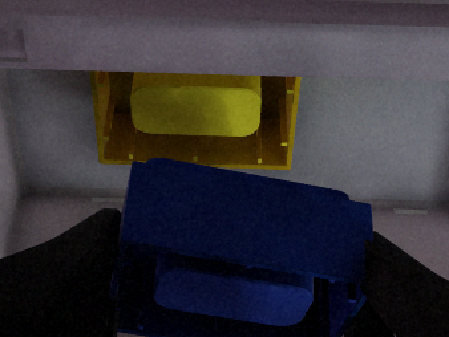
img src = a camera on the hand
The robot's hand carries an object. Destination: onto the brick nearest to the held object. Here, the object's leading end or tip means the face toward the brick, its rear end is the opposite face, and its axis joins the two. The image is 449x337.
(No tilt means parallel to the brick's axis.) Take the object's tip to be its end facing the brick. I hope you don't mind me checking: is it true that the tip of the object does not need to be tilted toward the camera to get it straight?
Yes
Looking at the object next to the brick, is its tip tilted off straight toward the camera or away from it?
Its tip is tilted off toward the camera.
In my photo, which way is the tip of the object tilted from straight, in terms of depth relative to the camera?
Toward the camera
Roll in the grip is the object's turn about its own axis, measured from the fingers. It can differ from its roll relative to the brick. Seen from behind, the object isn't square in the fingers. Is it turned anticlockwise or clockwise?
clockwise
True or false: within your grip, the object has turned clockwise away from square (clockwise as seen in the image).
True
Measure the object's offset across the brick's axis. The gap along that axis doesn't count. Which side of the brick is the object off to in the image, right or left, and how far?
Right, 10 mm
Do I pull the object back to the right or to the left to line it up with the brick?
left
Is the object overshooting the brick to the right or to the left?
right
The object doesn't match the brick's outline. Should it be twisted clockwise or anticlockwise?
anticlockwise
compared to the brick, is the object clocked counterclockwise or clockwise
clockwise
